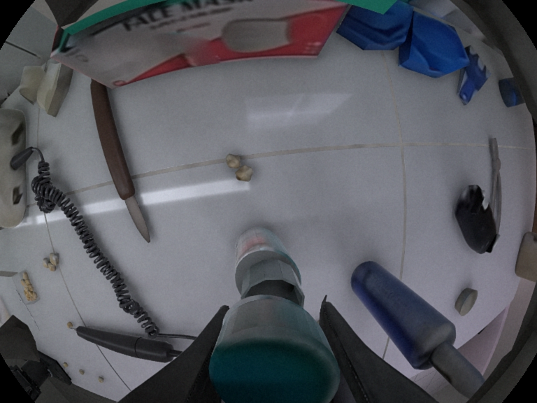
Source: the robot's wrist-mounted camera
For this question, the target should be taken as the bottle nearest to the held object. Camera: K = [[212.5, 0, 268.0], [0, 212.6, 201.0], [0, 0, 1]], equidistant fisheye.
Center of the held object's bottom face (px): [272, 345]
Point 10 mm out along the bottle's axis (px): [274, 317]
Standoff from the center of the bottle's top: 28 mm
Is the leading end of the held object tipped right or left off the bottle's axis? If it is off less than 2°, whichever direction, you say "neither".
Right
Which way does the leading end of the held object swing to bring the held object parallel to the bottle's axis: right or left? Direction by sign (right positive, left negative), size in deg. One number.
-6
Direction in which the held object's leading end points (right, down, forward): [0.06, 0.06, 1.00]
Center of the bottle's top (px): [273, 304]
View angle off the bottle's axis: 36°
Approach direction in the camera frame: [-0.06, -0.14, 0.99]
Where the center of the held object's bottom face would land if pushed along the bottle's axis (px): [267, 303]
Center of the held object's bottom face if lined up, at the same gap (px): [279, 346]
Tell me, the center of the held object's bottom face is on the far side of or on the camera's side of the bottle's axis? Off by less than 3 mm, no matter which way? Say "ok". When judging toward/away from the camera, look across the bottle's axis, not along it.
ok
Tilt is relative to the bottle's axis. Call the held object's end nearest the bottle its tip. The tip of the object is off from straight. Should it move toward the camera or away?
toward
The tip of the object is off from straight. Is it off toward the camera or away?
away
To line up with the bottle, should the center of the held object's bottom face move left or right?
Right
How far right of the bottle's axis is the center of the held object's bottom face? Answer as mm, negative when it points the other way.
-2
